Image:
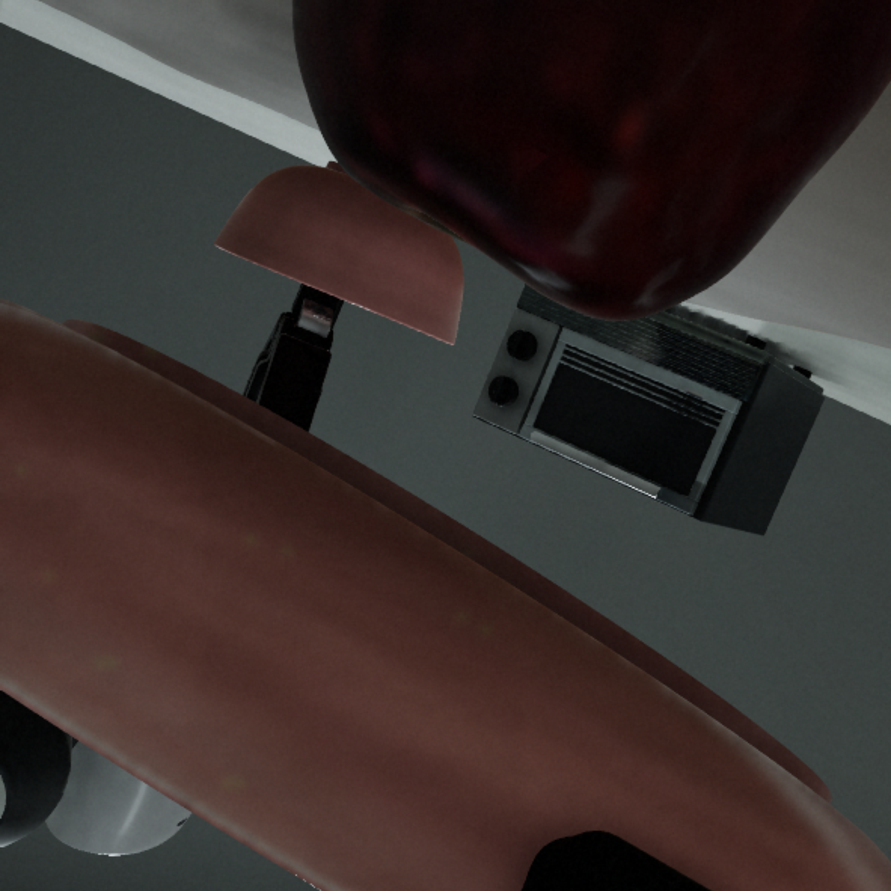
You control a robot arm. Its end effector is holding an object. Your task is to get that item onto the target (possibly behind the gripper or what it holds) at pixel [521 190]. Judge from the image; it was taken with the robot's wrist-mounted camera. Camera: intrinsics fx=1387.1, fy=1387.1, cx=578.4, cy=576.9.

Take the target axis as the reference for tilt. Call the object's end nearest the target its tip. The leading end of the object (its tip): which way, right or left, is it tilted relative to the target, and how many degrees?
Right, 10°

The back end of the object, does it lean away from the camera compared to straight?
No

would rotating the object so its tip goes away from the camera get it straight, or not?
no

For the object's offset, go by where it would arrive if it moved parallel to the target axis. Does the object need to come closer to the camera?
Yes.

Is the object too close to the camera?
No.

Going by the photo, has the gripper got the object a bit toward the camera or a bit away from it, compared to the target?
A bit away from the camera, 18.4 mm.

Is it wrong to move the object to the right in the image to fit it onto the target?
Yes
